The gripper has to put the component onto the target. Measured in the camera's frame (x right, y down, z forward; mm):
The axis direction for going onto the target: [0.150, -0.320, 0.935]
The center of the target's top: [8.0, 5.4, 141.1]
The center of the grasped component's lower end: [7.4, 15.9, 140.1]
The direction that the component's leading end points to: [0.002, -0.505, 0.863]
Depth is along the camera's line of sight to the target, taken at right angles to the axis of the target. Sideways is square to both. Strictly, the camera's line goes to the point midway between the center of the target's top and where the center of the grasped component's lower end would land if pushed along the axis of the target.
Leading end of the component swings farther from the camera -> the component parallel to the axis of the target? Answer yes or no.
Yes

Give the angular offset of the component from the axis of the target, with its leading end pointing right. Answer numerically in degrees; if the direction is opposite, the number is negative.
-11

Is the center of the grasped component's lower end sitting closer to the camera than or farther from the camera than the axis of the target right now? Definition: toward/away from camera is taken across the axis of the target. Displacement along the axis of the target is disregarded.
Farther
